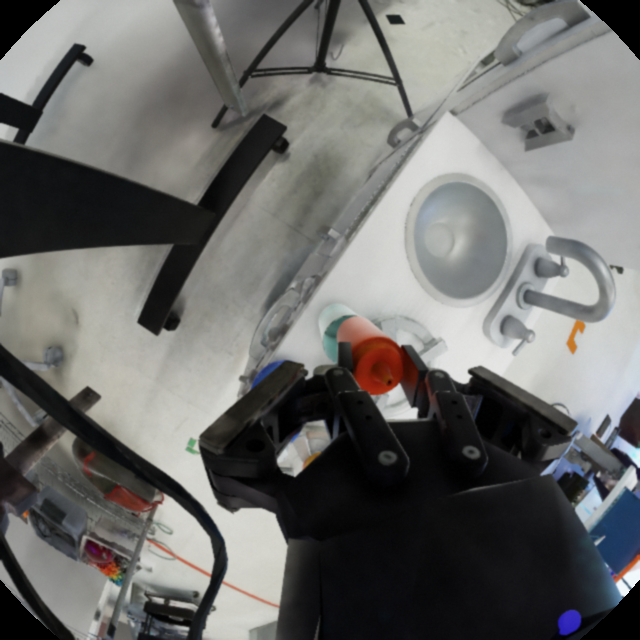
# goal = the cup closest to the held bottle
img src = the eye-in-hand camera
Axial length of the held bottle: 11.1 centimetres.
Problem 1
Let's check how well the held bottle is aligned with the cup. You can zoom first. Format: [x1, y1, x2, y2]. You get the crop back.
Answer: [280, 260, 440, 420]
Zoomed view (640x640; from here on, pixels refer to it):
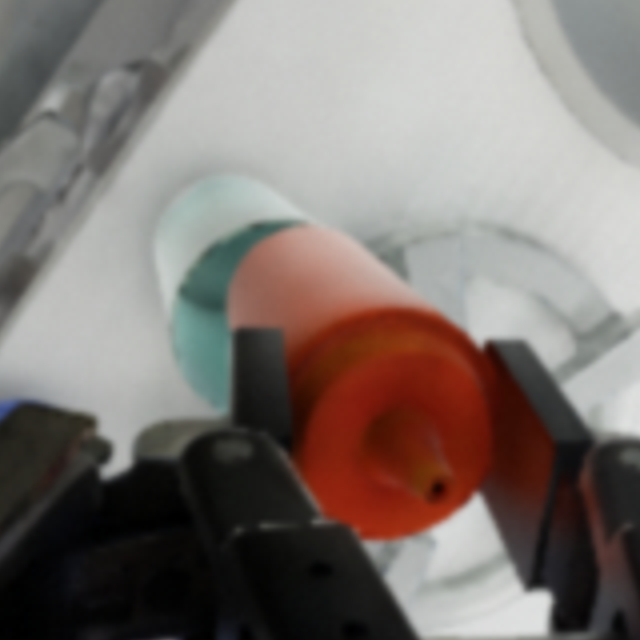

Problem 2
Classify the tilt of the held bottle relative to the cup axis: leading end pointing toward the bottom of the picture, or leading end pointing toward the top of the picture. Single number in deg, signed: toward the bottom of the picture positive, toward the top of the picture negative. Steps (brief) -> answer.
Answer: Leading end at (306, 304)
50 mm back along its center line: (347, 366)
If it were straight, that would be at (373, 394)
The difference has a component of 28.4 px toward the top of the picture
At about 5.42 px/mm, that's 28.4 / 5.42 = 5.2 mm
Its rear end leans asin(5.2 / 50) = 6° that way, so its leading end points toward the bottom of the picture
So: 6

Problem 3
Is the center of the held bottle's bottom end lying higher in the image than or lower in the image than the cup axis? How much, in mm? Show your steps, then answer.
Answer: Leading end at (306, 304), cup at (277, 324)
Gap along the axis ≈ 4.4 mm
Pushed straight in, it lands at (301, 297)
Its miss has a component of 25.8 px toward the top of the picture
Scale that way ≈ 4.38 px/mm
Offset = 25.8 / 4.38 = 5.9 mm
So: higher, 5.9 mm

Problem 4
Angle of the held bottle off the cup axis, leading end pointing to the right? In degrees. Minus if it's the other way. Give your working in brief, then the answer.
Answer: Leading end at (306, 304)
50 mm back along its center line: (347, 366)
If it were straight, that would be at (373, 394)
The difference has a component of 27.3 px to the left
At about 5.59 px/mm, that's 27.3 / 5.59 = 4.9 mm
Its rear end leans asin(4.9 / 50) = 6° that way, so its leading end points to the right
So: 6

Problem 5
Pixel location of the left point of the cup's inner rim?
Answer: (174, 328)

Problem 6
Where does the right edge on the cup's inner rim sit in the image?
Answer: (376, 320)

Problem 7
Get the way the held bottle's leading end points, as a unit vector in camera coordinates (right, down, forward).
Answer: [-0.02, -0.16, 0.99]

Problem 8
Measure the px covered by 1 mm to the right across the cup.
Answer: 4.5

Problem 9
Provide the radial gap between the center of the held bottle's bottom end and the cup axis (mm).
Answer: 7.8 mm
